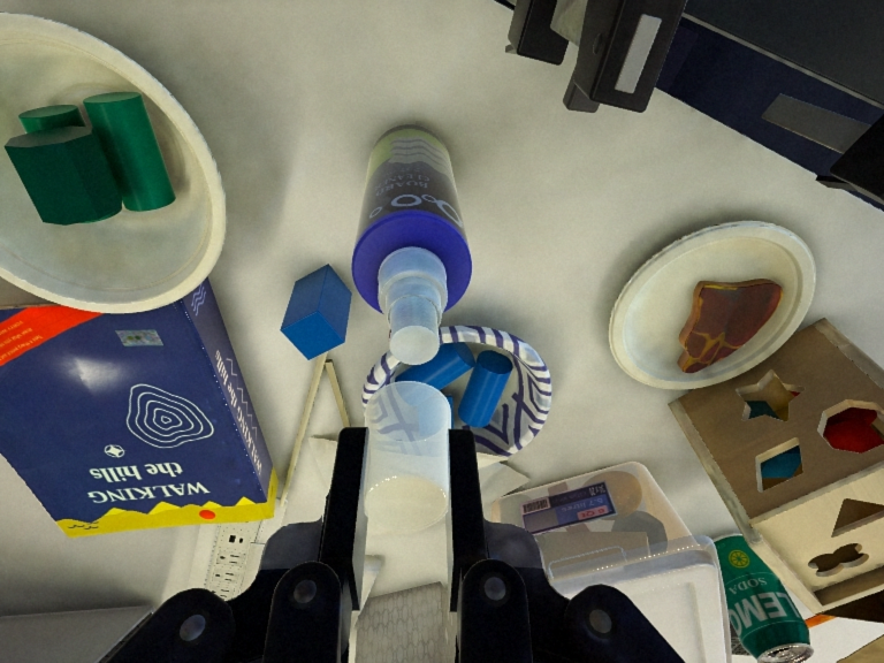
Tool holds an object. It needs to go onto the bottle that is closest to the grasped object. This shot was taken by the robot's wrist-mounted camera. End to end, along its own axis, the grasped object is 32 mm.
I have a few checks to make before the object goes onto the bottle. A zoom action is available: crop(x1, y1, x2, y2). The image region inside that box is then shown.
crop(210, 290, 520, 600)
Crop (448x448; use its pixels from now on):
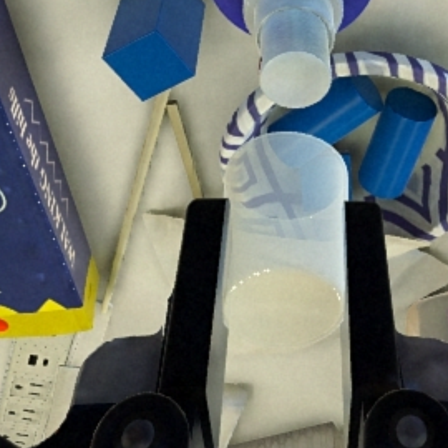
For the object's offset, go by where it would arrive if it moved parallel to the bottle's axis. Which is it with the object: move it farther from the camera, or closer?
Move it farther from the camera, 1.6 mm.
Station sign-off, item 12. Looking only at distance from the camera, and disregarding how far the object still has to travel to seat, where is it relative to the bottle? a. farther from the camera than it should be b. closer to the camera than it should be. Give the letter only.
b
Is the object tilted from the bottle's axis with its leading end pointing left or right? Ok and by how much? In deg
Right, 1 deg
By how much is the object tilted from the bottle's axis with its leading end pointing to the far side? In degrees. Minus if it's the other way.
2
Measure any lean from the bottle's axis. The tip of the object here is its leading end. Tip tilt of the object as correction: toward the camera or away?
As correction, the tip should be tilted 2° toward the camera.
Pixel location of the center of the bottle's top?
(295, 81)
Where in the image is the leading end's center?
(286, 178)
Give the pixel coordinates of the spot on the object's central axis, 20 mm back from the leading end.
(284, 256)
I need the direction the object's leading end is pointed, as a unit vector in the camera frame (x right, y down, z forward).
[-0.04, -0.57, 0.82]
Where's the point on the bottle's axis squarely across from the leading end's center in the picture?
(297, 183)
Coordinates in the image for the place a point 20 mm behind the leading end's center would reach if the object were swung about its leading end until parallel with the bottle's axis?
(286, 258)
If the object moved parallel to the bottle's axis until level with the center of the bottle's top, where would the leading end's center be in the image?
(286, 76)
